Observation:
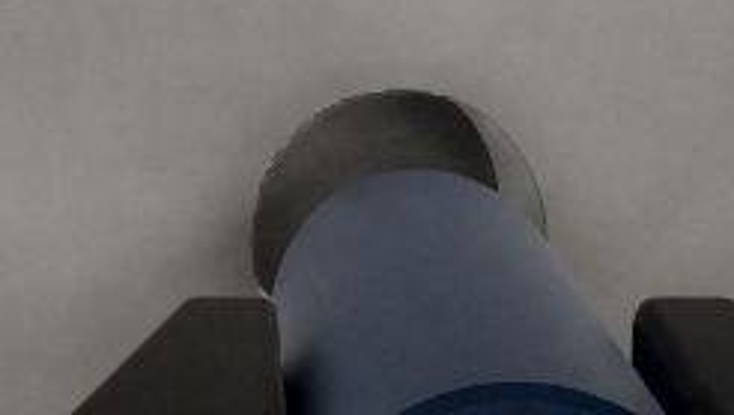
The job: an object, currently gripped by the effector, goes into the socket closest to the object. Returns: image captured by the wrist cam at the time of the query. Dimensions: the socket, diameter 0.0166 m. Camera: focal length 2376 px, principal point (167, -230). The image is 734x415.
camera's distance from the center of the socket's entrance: 13.8 cm
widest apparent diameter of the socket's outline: 299 px
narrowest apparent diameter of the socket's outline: 291 px
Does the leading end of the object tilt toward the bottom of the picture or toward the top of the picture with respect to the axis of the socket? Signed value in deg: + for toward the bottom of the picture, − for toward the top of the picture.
-0.7
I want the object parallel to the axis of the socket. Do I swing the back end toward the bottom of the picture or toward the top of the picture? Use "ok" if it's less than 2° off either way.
ok
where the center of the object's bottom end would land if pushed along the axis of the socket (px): (405, 298)
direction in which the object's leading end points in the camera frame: [0.04, 0.03, 1.00]
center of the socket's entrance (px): (399, 238)
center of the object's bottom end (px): (418, 315)
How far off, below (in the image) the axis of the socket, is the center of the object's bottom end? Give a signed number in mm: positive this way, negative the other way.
+3
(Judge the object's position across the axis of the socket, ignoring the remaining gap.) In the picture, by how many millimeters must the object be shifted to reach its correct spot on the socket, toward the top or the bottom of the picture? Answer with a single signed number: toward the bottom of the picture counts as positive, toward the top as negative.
-3 mm
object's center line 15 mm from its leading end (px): (439, 378)
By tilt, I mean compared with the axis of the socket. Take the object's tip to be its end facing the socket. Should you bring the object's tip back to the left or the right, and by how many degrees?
The left, 5.2°
